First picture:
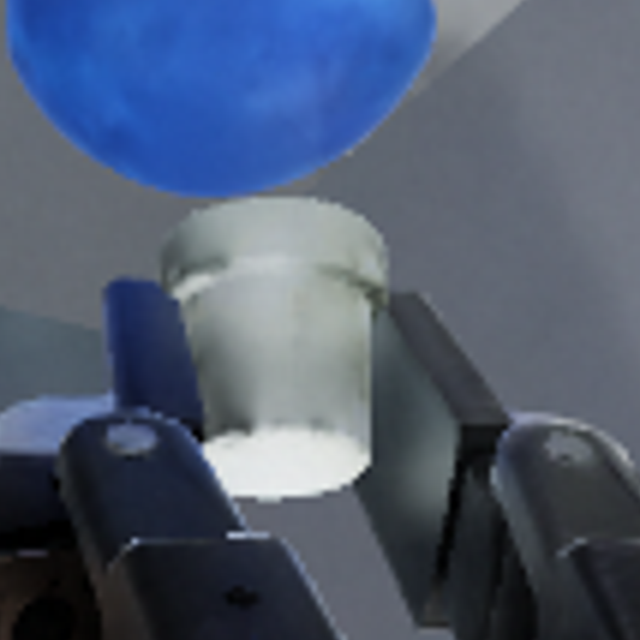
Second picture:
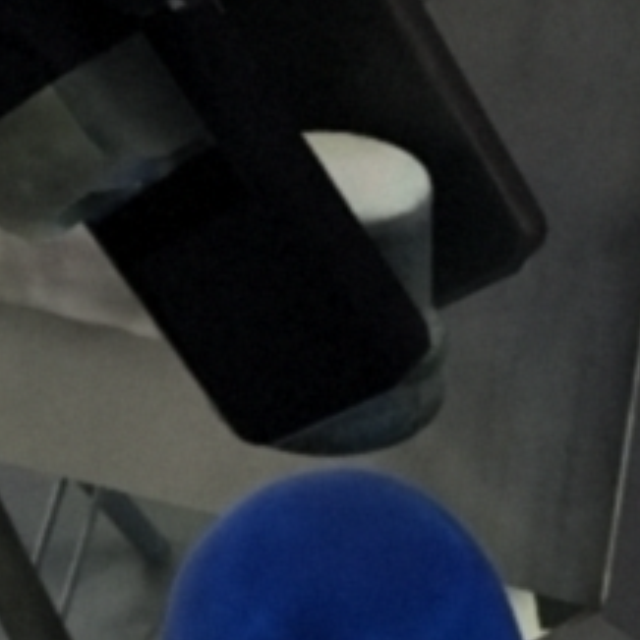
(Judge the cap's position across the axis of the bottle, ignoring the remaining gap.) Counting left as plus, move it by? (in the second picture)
-3.3 mm

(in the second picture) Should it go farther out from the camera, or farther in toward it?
Farther in toward the camera, 2.6 mm.
